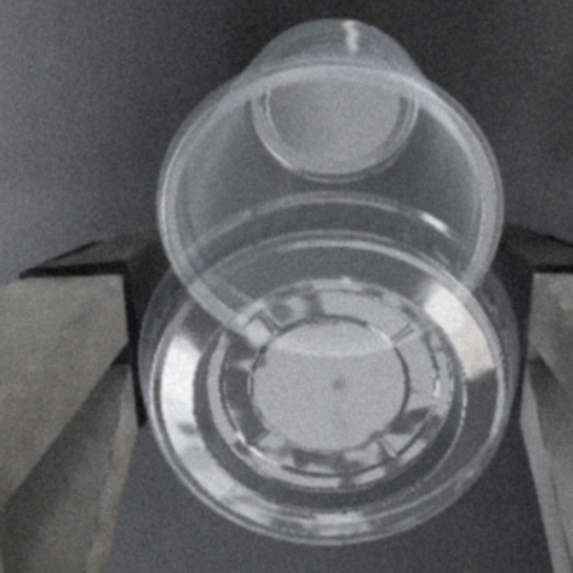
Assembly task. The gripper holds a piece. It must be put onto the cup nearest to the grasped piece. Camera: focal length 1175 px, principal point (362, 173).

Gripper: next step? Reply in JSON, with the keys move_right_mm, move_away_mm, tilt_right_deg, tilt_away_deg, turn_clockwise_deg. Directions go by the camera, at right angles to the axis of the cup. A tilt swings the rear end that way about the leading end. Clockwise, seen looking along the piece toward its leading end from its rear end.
{"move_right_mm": -0.5, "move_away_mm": -15.2, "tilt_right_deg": -1, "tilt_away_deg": 6, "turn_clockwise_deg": 0}
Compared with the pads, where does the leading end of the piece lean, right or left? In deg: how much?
0°
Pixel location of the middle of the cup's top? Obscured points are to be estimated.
(330, 219)
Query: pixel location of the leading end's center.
(330, 366)
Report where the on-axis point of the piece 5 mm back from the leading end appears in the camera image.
(329, 388)
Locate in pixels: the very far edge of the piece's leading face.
(325, 522)
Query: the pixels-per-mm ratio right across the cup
8.0
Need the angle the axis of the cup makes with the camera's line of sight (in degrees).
30°
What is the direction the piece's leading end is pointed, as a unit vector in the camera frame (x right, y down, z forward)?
[-0.02, -0.37, 0.93]
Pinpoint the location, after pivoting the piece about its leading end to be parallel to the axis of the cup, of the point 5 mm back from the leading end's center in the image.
(329, 391)
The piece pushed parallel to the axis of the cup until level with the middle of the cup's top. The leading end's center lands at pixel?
(331, 320)
